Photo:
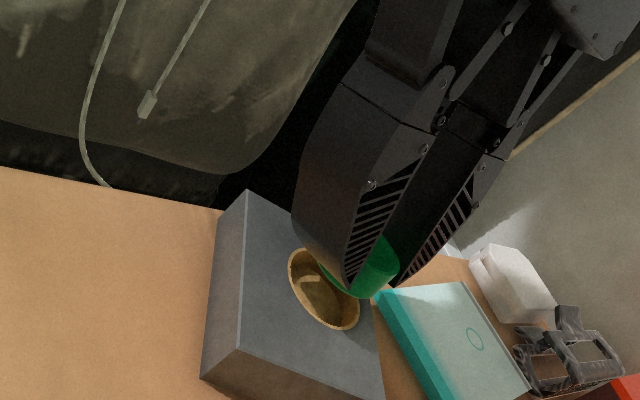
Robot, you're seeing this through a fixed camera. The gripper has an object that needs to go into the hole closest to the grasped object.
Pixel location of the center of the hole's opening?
(325, 287)

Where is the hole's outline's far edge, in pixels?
(342, 272)

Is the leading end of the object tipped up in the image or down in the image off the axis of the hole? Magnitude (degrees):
6° down

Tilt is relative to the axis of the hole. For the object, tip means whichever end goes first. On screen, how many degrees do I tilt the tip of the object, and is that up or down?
6°, up

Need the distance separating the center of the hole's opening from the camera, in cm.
20.8 cm

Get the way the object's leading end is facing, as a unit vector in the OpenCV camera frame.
[-0.60, 0.68, 0.42]

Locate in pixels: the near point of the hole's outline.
(304, 303)

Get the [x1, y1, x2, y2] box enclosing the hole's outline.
[290, 250, 357, 326]

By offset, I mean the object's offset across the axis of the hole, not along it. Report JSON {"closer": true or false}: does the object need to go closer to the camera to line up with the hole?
{"closer": true}

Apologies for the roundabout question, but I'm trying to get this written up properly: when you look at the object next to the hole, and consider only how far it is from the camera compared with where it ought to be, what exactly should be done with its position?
Move it closer to the camera

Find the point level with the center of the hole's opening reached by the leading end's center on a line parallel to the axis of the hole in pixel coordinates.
(335, 275)

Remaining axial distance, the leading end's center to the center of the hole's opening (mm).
4.7 mm

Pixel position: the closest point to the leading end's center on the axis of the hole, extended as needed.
(333, 280)

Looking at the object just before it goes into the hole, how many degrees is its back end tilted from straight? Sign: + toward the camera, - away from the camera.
-3°

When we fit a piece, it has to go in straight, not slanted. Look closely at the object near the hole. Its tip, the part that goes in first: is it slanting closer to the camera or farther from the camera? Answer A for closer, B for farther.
A
